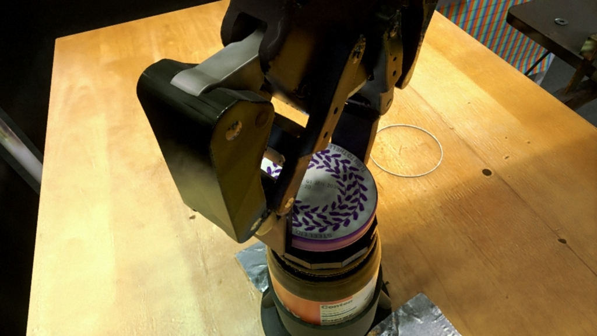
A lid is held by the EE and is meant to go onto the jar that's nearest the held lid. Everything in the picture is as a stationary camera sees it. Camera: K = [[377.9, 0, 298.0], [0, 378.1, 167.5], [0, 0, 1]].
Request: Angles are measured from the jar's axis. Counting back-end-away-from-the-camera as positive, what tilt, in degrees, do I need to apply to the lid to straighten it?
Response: 2 degrees

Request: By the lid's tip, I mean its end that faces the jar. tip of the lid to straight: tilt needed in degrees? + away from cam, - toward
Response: -2°

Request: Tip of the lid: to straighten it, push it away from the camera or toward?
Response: Toward

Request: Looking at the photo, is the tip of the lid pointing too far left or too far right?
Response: It's pointing too far left.

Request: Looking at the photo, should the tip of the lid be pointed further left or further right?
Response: It should be pointed further right.

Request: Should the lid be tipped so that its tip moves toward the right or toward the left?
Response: Its tip should move toward the right.

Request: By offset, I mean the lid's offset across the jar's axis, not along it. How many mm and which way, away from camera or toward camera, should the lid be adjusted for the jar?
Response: 2.5 mm toward the camera.

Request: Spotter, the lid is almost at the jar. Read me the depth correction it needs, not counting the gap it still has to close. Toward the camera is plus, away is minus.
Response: +2.5 mm

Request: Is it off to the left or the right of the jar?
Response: left

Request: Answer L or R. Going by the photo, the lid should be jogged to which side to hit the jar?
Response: R
